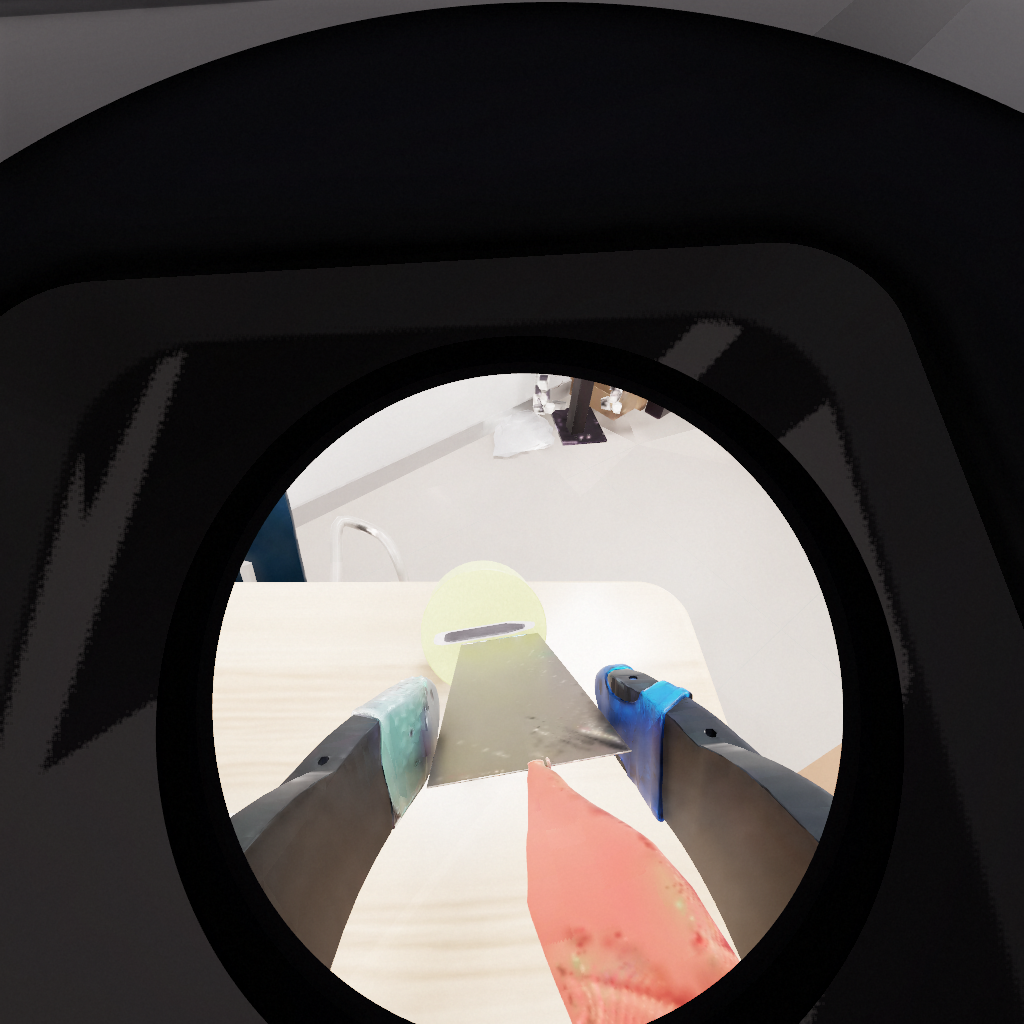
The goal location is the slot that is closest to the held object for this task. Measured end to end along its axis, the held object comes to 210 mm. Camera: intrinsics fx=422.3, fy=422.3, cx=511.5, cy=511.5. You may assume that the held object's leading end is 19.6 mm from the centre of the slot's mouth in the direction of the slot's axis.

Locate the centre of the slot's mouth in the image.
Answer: (484, 631)
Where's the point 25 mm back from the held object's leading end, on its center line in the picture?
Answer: (502, 647)
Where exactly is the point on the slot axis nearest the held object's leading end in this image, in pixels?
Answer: (486, 642)
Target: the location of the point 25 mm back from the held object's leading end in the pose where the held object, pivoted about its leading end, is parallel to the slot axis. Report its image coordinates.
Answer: (503, 654)
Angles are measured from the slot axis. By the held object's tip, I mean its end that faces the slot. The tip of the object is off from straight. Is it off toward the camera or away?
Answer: away
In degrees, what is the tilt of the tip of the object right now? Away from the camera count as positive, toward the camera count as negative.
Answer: +8°
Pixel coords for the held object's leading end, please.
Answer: (499, 638)
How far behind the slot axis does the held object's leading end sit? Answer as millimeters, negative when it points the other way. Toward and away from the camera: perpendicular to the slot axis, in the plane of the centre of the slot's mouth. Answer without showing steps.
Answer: 0.0
